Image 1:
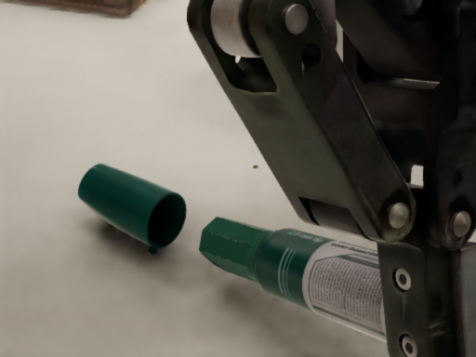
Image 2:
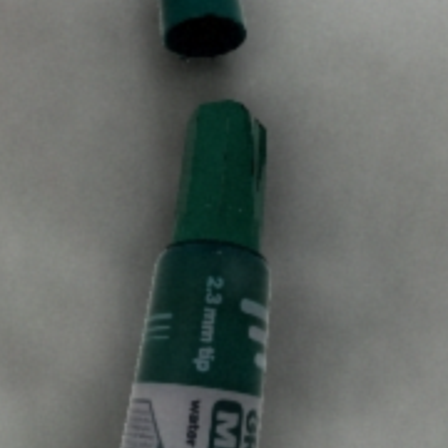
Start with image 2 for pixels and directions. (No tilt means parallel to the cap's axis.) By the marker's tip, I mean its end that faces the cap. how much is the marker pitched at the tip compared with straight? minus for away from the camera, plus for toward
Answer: -16°
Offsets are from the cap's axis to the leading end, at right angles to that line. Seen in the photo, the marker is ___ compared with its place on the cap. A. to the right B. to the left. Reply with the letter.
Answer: A
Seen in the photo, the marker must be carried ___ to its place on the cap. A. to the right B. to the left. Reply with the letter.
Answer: B
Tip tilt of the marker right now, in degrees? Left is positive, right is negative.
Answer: -10°
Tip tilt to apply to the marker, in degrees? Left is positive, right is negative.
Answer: +10°
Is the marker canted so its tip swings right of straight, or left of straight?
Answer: Right
